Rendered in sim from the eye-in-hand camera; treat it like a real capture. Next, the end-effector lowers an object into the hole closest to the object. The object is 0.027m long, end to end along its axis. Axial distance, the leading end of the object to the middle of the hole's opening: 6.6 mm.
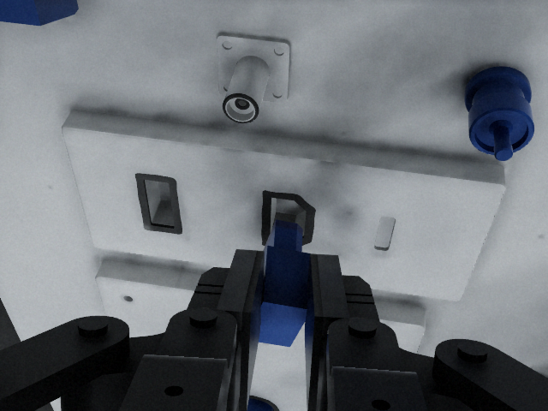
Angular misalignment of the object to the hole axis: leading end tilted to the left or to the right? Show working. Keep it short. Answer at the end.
Leading end at (282, 239)
20 mm back along its center line: (278, 302)
If it were straight, that would be at (270, 298)
The difference has a component of 8.7 px to the right
At about 3.9 px/mm, that's 8.7 / 3.9 = 2.2 mm
Its rear end leans asin(2.2 / 20) = 6° that way, so its leading end points to the left
=> Left
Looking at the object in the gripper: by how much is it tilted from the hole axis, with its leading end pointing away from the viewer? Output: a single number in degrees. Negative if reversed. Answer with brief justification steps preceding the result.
Leading end at (282, 239)
20 mm back along its center line: (278, 302)
If it were straight, that would be at (270, 298)
The difference has a component of 3.6 px away from the viewer
At about 2.24 px/mm, that's 3.6 / 2.24 = 1.6 mm
Its rear end leans asin(1.6 / 20) = 5° that way, so its leading end points toward the viewer
=> -5
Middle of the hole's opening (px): (287, 222)
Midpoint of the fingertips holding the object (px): (284, 301)
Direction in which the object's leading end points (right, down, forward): [0.06, -0.79, 0.62]
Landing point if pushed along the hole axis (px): (286, 221)
